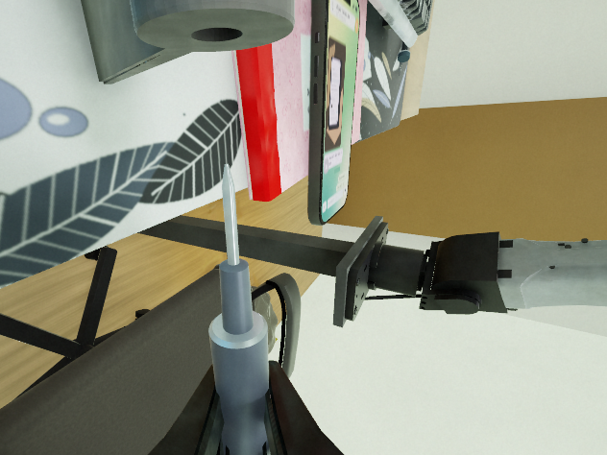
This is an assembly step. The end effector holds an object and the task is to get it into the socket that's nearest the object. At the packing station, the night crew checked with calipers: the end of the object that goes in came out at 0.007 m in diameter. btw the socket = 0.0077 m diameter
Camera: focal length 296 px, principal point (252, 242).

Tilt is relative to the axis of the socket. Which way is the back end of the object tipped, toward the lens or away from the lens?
Away from the lens
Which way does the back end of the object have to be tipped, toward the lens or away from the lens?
Toward the lens
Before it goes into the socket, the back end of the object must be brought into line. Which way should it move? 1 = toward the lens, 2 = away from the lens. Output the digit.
1
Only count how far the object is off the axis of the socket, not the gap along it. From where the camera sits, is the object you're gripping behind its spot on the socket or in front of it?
Behind
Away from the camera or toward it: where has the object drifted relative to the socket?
Away from it
